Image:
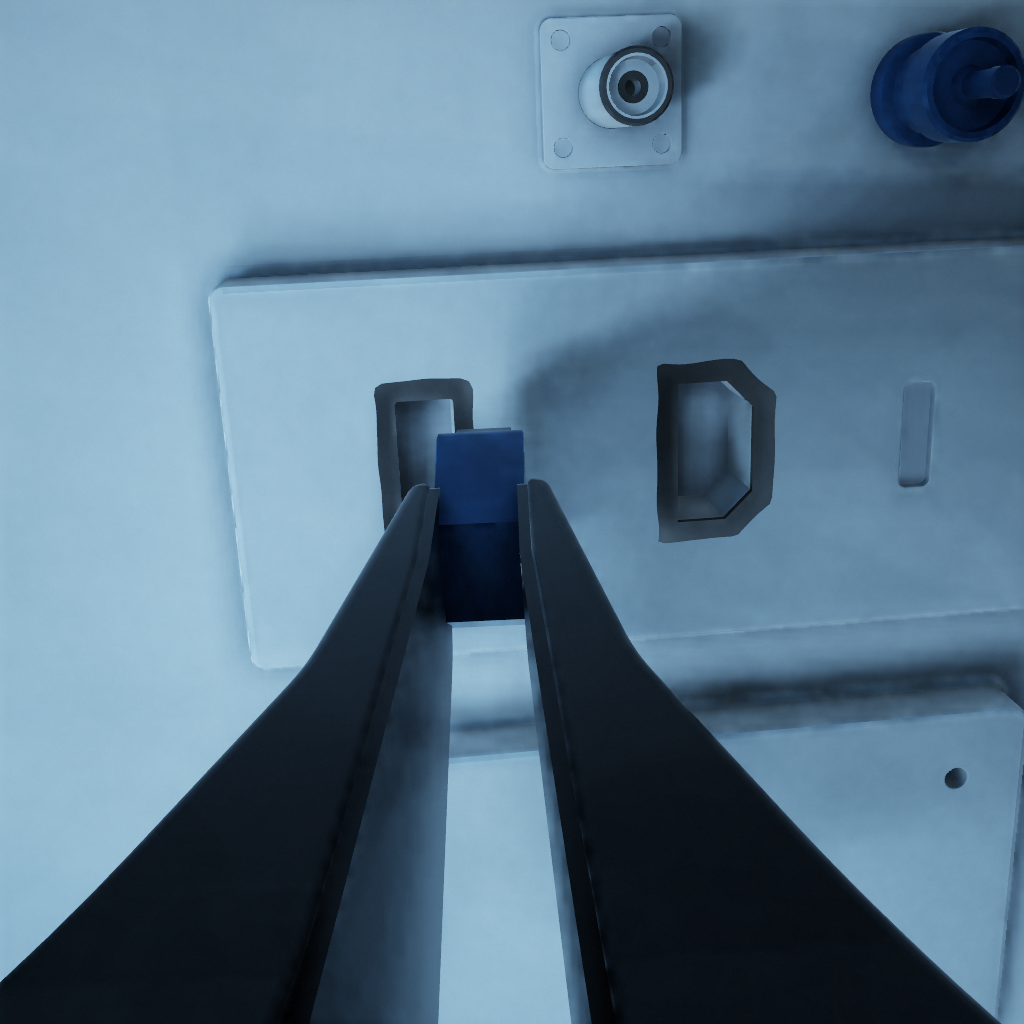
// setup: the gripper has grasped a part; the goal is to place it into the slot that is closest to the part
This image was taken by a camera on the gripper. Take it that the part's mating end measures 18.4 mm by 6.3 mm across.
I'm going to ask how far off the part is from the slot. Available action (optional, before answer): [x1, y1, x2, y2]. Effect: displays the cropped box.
[370, 330, 670, 630]
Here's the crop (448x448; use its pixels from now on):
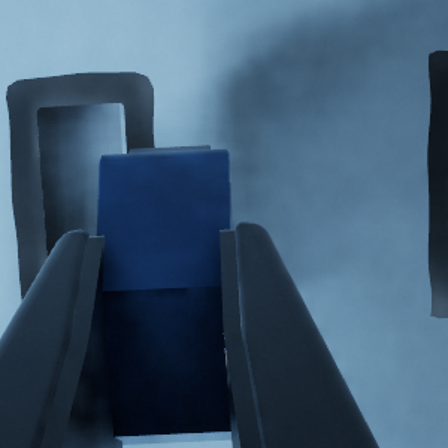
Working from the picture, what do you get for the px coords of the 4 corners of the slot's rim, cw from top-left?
[35, 106], [125, 101], [137, 321], [50, 327]
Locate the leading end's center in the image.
[176, 262]
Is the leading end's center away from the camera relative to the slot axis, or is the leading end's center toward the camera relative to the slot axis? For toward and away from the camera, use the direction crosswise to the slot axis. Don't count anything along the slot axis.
Away
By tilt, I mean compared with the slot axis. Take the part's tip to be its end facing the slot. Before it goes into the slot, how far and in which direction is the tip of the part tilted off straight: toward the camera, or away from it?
4° away from the camera
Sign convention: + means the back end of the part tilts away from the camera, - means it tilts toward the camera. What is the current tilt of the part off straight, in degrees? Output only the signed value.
-4
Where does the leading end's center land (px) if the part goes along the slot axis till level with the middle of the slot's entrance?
[163, 220]
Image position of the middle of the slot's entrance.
[87, 216]
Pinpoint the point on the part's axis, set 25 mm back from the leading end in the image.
[167, 354]
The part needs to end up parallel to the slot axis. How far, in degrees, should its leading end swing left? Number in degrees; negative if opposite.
+5
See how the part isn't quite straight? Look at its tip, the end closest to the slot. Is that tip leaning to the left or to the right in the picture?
Right
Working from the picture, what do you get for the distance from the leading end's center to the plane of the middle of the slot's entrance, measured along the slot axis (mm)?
12.6 mm
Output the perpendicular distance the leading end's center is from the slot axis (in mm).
6.5 mm
